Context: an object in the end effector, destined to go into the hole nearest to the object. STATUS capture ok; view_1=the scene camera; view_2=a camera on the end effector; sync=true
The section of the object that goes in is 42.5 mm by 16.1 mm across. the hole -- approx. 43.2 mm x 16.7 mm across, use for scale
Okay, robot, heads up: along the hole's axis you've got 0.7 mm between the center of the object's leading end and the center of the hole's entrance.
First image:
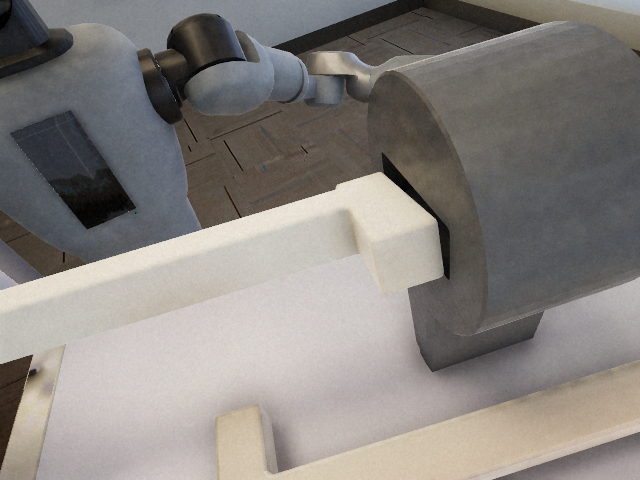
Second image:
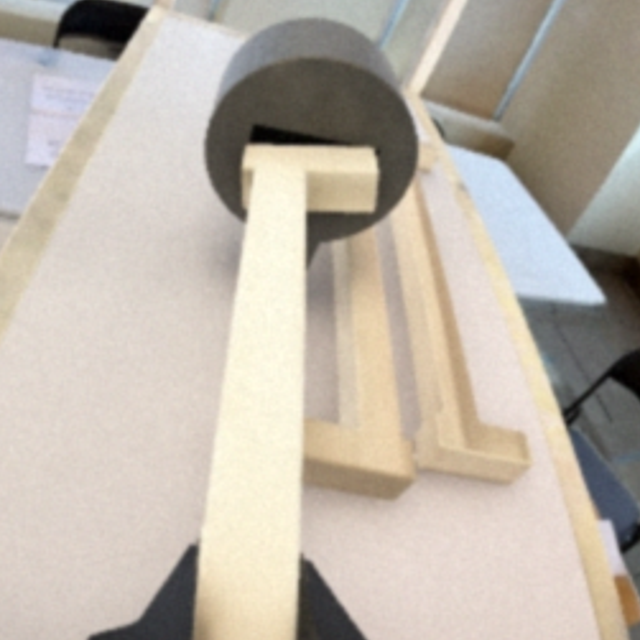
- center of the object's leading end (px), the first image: [409, 216]
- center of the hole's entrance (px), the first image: [411, 208]
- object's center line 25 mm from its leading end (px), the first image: [324, 242]
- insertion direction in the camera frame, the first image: [0.95, -0.30, 0.05]
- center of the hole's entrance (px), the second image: [311, 158]
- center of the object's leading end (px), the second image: [309, 165]
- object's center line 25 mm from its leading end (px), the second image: [309, 207]
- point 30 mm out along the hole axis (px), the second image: [313, 209]
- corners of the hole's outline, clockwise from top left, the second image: [253, 123], [380, 150], [366, 191], [243, 166]
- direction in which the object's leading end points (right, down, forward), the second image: [0.07, -0.55, 0.84]
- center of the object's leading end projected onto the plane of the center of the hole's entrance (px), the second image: [309, 164]
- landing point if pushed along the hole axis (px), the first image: [411, 215]

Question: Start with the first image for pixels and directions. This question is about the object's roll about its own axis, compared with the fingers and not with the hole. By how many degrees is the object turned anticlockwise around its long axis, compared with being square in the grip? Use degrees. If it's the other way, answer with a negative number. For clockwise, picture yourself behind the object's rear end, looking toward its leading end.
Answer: 10

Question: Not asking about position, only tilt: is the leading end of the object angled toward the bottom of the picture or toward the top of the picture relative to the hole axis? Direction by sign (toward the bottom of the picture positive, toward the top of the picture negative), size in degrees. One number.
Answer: 1

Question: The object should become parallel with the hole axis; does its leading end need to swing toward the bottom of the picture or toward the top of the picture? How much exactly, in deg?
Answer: 1 degree up

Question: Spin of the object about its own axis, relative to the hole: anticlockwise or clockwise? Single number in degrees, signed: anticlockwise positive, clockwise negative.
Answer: 12

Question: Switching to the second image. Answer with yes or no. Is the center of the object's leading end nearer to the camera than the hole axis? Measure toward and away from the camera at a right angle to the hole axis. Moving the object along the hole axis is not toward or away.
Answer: no
